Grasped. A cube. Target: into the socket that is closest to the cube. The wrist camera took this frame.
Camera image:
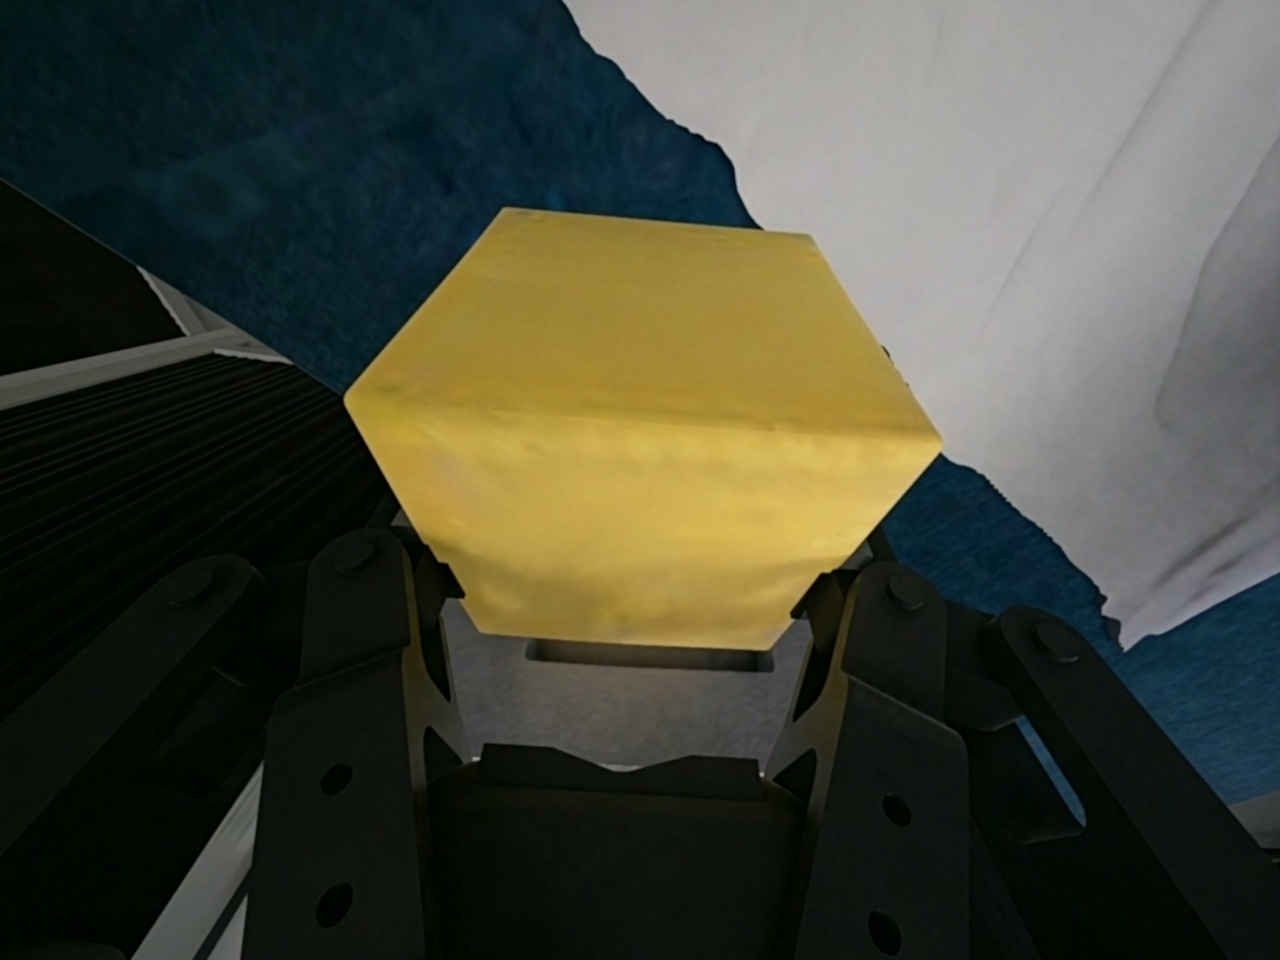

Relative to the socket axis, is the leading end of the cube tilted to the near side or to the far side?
near side
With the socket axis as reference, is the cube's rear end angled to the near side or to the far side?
far side
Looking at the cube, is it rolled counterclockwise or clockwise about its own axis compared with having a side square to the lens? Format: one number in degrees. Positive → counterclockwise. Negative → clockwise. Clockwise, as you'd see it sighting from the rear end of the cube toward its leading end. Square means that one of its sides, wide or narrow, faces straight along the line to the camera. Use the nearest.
1.4
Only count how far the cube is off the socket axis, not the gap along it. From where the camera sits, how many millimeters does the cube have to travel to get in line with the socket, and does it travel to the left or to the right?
8 mm, to the right
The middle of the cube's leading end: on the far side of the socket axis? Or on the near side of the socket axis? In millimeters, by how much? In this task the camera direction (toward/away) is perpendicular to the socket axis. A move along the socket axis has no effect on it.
near side, 4 mm
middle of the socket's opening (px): [653, 551]
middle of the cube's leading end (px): [632, 525]
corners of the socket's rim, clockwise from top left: [561, 457], [750, 470], [775, 675], [524, 661]
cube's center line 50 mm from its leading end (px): [645, 386]
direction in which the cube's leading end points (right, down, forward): [-0.07, 0.66, 0.75]
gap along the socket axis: 26 mm
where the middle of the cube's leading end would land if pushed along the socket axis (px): [629, 560]
